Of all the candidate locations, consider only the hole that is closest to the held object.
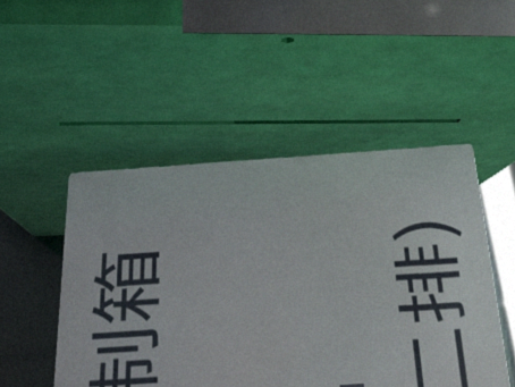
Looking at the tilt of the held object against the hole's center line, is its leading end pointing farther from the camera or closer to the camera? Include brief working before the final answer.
If it were straight, the held object would be seen about 75° from end-on
It's seen about 70° from end-on
Its rear end leans 75 - 70 = 5° closer to the camera, so its leading end points farther from the camera
Answer: Farther
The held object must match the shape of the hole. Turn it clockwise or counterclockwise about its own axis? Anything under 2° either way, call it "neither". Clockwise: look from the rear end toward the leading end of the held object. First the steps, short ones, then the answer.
Across its leading end, its midline runs from (69, 171) to (472, 144)
Matched to the hole, that would run from (60, 159) to (463, 157)
So it's rolled about 11° counterclockwise
Answer: Clockwise
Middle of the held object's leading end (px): (268, 158)
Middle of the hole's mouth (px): (265, 122)
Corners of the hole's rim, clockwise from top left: (56, 122), (461, 119), (458, 122), (58, 125)
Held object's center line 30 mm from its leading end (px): (274, 315)
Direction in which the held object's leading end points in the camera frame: [-0.05, -0.92, 0.39]
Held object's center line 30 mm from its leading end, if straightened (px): (274, 316)
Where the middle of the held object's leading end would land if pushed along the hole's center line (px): (266, 122)
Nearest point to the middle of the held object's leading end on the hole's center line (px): (266, 158)
